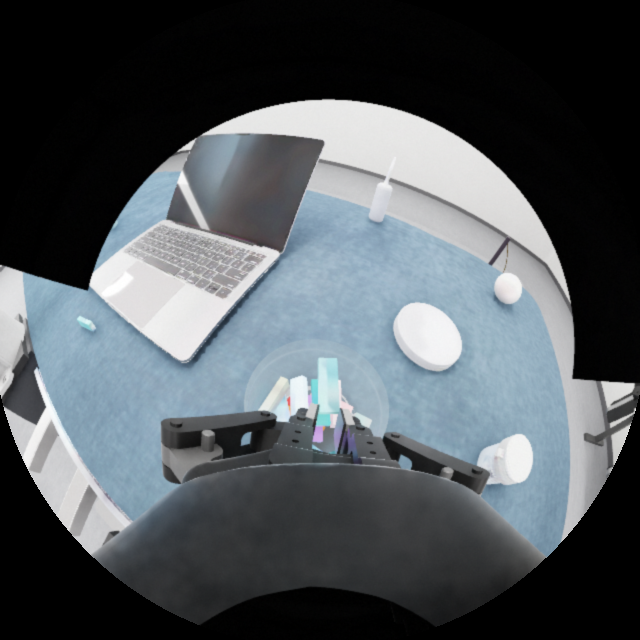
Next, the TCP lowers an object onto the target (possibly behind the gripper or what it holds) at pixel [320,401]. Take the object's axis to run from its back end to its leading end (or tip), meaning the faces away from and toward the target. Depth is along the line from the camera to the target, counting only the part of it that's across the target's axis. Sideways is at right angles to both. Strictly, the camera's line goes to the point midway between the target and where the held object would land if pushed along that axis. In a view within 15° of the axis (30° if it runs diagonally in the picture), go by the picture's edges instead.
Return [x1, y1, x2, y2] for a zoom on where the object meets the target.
[260, 360, 370, 470]
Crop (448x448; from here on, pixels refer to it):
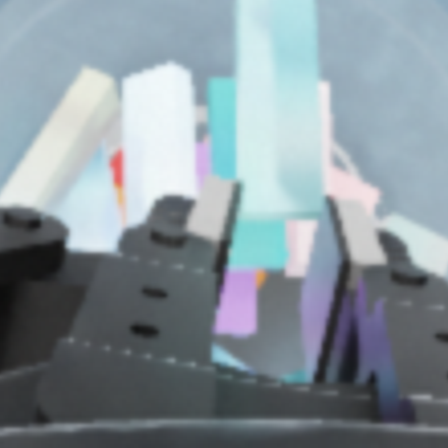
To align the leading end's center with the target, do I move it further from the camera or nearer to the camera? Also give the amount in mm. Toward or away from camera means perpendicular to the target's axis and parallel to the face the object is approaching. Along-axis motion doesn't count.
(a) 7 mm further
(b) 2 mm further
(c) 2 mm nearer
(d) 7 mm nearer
c
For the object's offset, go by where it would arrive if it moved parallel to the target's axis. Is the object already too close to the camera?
No
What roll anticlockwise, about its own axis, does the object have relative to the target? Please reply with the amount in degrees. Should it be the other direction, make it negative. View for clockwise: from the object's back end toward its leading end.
-1.7
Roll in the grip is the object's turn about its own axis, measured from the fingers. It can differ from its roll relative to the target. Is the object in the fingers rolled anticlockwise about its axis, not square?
yes
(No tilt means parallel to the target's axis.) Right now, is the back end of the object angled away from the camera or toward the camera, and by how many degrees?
Toward the camera, 5.6 degrees
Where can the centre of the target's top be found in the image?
[247, 168]
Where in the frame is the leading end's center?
[275, 109]
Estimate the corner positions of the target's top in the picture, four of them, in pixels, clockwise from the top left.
[208, 77], [275, 77], [290, 263], [217, 265]
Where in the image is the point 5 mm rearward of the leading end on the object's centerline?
[278, 102]
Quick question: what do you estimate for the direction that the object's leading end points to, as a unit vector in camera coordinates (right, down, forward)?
[-0.10, 0.55, 0.83]
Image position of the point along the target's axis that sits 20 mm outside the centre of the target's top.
[262, 136]
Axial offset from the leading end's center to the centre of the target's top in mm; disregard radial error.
Can't tell exactly at this size: roughly 15 to 36 mm. A closer look would settle it.
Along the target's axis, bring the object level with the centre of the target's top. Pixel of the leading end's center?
[252, 159]
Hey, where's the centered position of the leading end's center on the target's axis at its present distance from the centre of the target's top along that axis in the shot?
[270, 120]
